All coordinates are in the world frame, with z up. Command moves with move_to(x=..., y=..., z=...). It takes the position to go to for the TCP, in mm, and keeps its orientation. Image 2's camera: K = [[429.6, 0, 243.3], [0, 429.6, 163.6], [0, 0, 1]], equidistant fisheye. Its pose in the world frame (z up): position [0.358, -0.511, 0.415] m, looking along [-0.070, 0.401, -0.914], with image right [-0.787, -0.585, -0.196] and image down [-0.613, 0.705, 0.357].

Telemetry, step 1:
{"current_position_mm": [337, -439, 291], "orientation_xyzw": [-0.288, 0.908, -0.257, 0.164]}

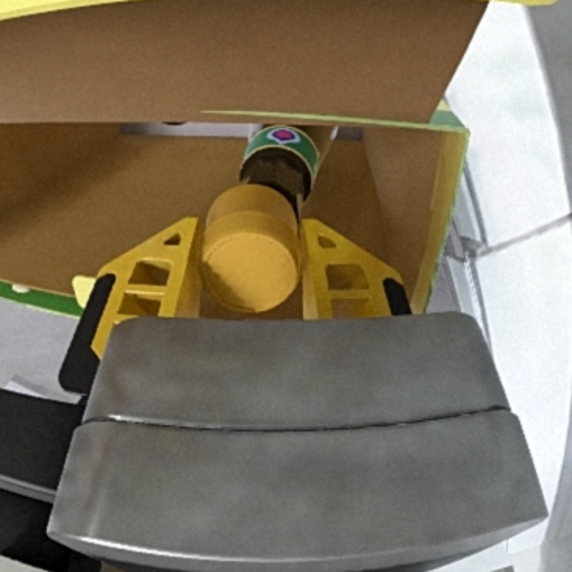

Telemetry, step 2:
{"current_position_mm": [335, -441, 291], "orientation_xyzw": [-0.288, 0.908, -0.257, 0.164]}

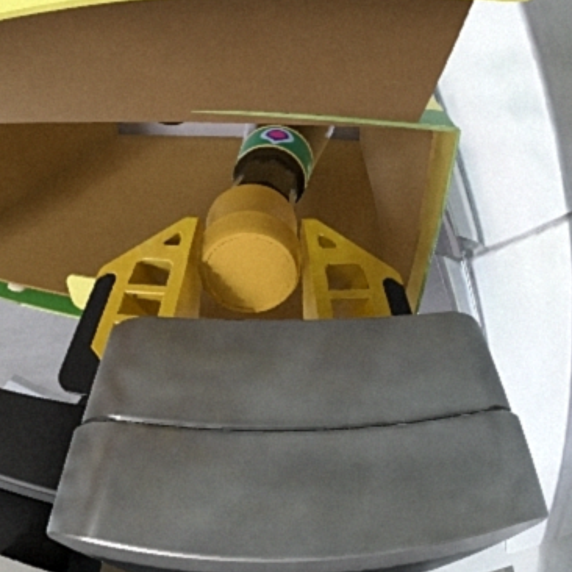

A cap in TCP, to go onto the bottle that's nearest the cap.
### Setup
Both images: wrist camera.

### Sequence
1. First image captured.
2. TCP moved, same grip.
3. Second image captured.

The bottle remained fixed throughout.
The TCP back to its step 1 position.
move_to(x=337, y=-439, z=291)
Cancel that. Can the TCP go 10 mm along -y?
move_to(x=335, y=-451, z=291)
